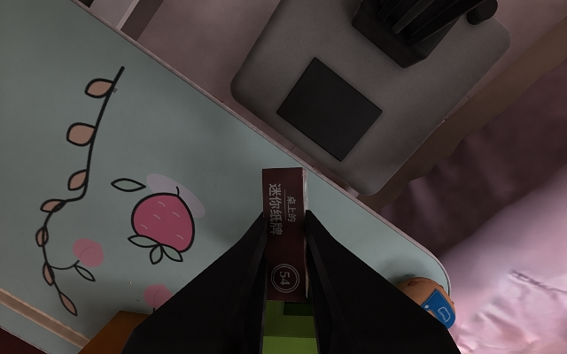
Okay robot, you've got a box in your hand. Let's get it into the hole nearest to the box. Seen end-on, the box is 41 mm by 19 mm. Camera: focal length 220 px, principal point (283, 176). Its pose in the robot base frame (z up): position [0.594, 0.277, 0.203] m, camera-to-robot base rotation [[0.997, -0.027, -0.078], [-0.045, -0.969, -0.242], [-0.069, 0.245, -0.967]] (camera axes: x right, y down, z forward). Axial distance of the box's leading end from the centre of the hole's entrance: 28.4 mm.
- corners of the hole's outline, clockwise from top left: (282, 266), (311, 267), (315, 316), (275, 315)
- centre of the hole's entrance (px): (296, 287)
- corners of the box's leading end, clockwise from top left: (280, 264), (309, 265), (306, 303), (265, 300)
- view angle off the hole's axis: 49°
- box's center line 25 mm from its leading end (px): (289, 235)
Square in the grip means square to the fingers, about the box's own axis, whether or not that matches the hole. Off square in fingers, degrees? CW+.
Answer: +8°
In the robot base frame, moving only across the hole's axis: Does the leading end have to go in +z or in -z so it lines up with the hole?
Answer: -z
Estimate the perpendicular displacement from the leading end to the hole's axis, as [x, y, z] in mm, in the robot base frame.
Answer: [1.6, 0.0, -27.4]
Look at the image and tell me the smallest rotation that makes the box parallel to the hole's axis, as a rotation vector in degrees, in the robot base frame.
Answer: [14, 0, 0]
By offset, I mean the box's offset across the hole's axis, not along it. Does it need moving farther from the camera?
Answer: Yes.
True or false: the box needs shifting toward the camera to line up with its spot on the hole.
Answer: False
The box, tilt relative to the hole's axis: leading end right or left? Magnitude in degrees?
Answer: 1° left
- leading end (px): (291, 280)
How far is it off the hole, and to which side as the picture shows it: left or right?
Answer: 3.0 mm to the left
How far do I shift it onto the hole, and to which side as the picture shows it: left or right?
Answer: 3.0 mm to the right
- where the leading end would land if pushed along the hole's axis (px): (292, 322)
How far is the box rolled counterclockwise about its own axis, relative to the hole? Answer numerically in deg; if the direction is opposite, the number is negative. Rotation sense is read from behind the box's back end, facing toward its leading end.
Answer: -4
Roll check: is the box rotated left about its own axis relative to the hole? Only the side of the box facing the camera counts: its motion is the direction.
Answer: yes
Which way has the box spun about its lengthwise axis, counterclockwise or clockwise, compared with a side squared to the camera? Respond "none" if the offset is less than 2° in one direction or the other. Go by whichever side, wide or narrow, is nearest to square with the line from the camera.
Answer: clockwise
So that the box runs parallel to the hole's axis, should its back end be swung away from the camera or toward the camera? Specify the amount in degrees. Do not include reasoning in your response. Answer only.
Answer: 14° toward
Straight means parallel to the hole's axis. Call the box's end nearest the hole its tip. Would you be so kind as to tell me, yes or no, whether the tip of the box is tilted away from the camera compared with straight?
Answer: No
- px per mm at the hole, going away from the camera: 1.0
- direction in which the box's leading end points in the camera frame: [0.03, 1.00, 0.01]
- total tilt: 14°
